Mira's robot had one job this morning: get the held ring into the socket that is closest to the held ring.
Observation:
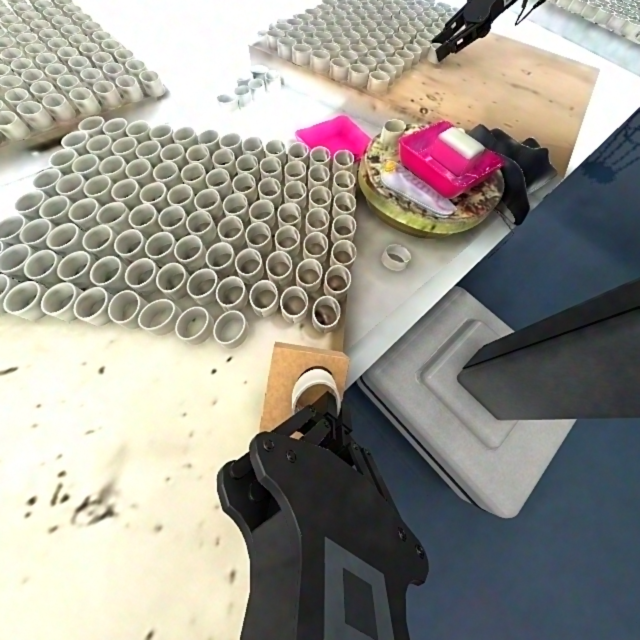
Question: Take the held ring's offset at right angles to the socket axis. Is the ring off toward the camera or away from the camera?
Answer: toward the camera
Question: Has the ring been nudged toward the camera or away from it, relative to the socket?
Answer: Toward it
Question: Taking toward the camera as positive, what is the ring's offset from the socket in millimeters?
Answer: 2.7 mm
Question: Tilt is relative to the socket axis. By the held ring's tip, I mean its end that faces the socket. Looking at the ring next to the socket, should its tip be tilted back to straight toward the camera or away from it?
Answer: Its tip should be tilted back away from the camera.
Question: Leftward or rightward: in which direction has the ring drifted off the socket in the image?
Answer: Leftward
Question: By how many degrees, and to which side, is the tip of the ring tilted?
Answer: 4.1° to the right
